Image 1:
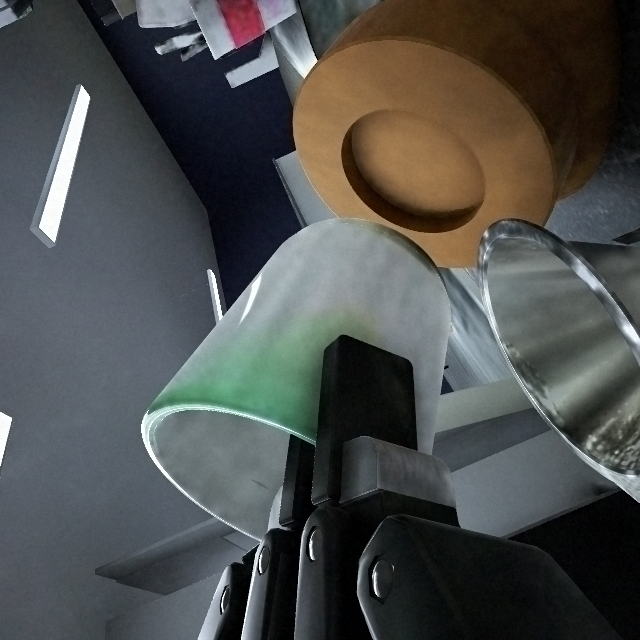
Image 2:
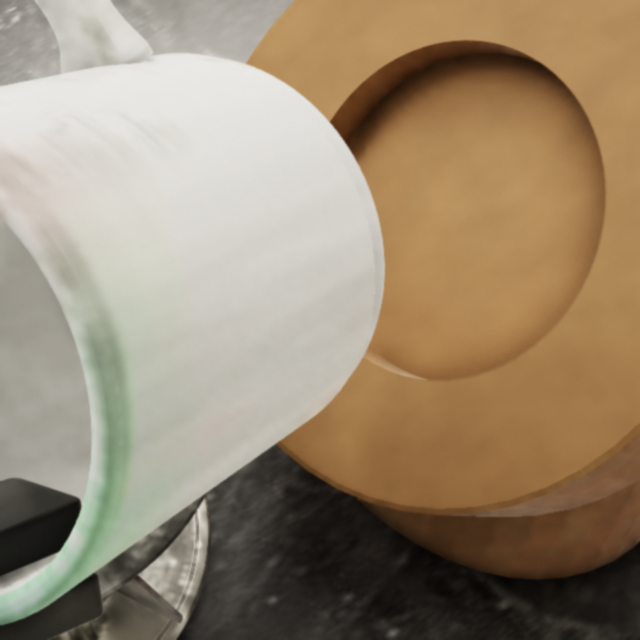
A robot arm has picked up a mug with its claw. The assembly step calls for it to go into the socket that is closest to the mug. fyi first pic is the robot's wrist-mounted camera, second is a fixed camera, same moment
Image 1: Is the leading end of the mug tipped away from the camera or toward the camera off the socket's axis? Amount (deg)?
Away, 22°
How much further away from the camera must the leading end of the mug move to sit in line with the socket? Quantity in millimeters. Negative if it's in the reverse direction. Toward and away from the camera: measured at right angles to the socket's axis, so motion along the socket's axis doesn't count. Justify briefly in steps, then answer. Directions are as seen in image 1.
Image 1: leading end at x=358, y=295, socket at x=408, y=178
Image 2: leading end at x=222, y=243, socket at x=444, y=209
Let g be the gap along the axis, d the offset away from image 1's camera, and s the offset to the right in image 1
s ≈ 8.2 mm
In image 1 it looks 48.5 mm out along the axis: 0.74 g + 0.67 d - 0.02 s = 48.5
In image 2 it looks 20.6 mm across the axis (down is positive): -0.87 d + 0.49 s = 20.6
Solving: g = 83.0 mm, d = -19.1 mm
So: +19.1
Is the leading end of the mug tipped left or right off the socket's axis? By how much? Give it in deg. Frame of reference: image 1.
Left, 3°
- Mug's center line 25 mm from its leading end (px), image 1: x=340, y=335
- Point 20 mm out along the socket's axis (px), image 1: x=391, y=205
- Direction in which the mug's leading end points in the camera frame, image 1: [0.34, -0.64, 0.69]
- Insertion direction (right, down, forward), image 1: [0.49, -0.79, 0.36]
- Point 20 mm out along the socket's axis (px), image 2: x=403, y=194
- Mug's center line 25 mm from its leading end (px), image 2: x=147, y=276
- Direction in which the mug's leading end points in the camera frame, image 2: [0.49, -0.28, 0.82]
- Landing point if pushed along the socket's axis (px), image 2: x=422, y=295
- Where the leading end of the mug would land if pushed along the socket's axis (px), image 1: x=437, y=162
